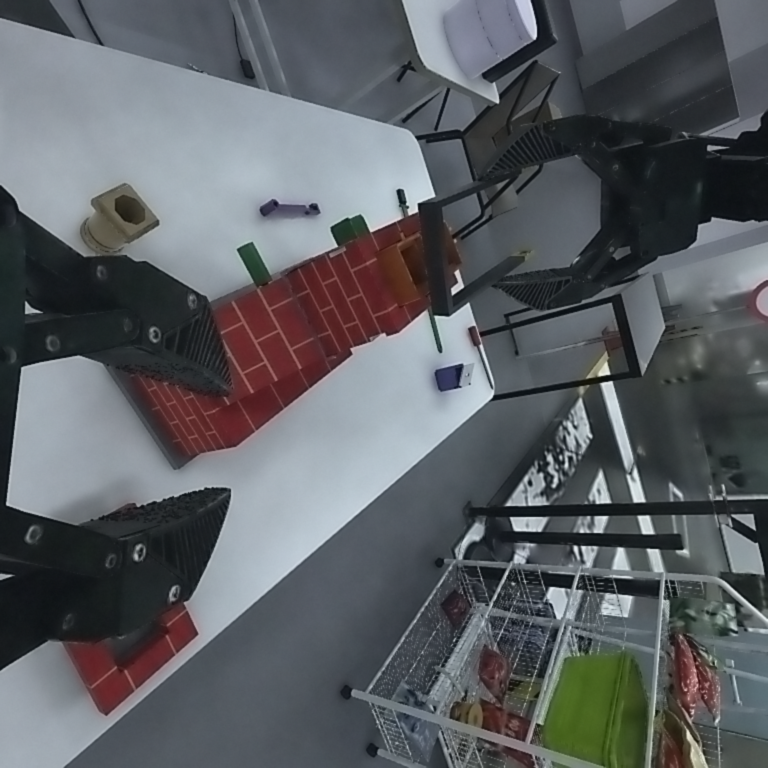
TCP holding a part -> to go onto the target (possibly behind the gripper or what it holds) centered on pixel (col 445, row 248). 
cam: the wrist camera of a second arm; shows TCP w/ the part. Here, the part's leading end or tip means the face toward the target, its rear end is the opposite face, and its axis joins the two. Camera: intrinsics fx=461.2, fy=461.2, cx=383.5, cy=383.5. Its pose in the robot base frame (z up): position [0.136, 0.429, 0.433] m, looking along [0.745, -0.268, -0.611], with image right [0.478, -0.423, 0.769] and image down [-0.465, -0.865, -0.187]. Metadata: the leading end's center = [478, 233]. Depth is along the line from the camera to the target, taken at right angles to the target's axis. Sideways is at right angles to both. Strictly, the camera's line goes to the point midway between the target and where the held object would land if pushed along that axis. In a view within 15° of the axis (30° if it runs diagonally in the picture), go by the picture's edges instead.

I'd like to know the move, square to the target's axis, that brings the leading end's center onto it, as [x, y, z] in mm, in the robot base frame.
[0.5, -0.4, 0.0]
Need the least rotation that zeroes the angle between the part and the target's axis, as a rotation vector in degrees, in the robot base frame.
[-18, 9, 0]
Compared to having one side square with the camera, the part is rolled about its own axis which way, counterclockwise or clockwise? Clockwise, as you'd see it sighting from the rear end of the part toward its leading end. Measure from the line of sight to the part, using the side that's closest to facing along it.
Counterclockwise
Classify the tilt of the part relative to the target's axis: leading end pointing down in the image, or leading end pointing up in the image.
Up
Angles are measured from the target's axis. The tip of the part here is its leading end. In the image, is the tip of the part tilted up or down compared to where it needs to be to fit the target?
up
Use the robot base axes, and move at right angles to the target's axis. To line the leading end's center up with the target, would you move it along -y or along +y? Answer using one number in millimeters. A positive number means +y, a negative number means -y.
0
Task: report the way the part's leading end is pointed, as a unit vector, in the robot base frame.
[0.15, 0.31, -0.94]
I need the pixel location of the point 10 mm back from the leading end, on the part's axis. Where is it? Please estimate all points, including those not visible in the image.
[490, 232]
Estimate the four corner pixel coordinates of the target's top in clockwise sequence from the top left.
[424, 228], [445, 218], [464, 265], [446, 279]
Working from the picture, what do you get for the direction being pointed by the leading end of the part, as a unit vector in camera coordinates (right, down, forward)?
[-0.78, -0.16, 0.60]
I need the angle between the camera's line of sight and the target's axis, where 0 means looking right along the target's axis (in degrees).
64.5°
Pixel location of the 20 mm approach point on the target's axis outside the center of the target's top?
[467, 238]
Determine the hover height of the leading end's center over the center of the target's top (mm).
31 mm
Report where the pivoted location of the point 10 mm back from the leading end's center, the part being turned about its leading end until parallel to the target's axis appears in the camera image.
[490, 228]
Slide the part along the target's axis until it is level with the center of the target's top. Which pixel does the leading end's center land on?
[445, 247]
